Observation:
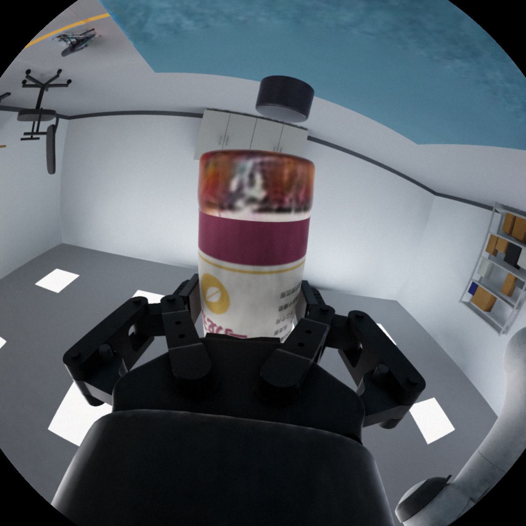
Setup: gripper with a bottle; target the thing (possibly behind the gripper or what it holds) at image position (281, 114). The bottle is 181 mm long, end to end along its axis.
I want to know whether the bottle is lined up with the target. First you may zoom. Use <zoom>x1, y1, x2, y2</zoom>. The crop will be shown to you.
<zoom>130, 80, 420, 370</zoom>
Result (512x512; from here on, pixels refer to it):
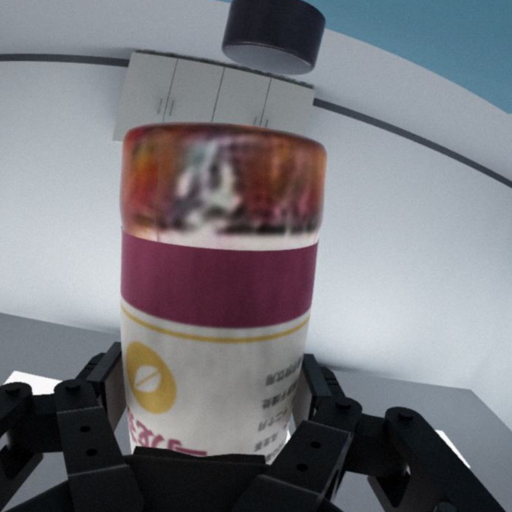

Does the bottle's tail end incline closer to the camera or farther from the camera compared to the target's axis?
farther

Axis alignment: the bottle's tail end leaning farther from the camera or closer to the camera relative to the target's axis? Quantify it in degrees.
farther, 2 degrees

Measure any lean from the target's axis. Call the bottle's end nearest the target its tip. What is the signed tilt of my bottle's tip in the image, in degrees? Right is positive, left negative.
-8°

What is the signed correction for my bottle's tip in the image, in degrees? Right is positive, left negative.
8°

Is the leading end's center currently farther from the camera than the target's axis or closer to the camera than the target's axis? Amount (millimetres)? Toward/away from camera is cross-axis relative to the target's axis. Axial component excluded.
closer, 1.8 mm

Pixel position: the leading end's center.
(225, 129)

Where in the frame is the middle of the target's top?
(266, 61)

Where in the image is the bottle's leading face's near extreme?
(224, 120)

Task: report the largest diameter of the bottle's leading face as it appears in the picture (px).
190 px

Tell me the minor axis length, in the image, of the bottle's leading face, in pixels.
16 px

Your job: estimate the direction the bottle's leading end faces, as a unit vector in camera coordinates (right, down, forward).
[0.08, -0.91, -0.40]

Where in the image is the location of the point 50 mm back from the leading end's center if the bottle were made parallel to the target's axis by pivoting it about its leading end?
(193, 279)

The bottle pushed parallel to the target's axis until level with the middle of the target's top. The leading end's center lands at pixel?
(243, 54)

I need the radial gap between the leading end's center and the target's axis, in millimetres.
7.7 mm

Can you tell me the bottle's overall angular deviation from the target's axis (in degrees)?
8 degrees
